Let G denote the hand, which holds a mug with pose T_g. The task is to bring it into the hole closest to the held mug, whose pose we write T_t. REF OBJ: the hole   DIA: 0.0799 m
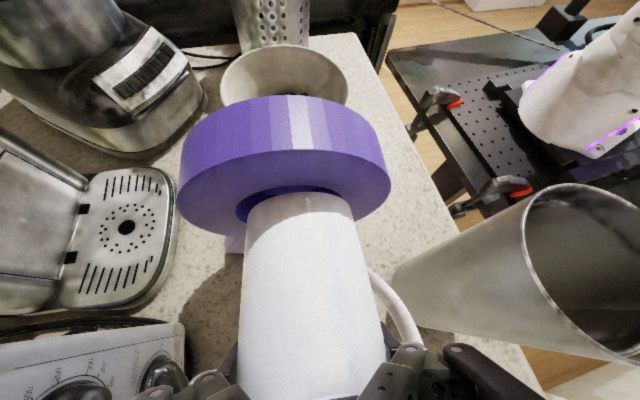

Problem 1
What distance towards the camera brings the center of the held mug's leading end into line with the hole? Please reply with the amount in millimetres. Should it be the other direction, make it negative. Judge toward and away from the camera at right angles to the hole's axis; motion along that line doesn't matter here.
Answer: -7.0
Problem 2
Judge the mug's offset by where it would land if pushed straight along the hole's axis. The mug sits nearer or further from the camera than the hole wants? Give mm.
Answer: Nearer, 7.0 mm.
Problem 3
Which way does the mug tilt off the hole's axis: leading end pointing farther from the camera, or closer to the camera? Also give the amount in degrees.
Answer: 0°
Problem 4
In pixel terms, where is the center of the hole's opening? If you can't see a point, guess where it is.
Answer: (291, 210)
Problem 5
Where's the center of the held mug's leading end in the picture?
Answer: (299, 212)
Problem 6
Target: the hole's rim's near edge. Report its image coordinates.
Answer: (287, 185)
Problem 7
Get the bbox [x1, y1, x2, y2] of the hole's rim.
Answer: [234, 185, 343, 228]
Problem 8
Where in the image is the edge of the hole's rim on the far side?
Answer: (293, 227)
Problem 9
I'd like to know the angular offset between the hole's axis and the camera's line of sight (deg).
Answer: 68
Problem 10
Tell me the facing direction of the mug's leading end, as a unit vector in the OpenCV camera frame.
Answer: [-0.12, -0.91, 0.41]
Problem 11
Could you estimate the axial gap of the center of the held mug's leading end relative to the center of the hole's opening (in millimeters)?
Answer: 4.5
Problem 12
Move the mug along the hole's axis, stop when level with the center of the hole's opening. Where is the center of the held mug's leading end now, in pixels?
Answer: (299, 206)
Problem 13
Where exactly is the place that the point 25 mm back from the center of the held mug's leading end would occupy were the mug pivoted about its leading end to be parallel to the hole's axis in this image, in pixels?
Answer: (303, 246)
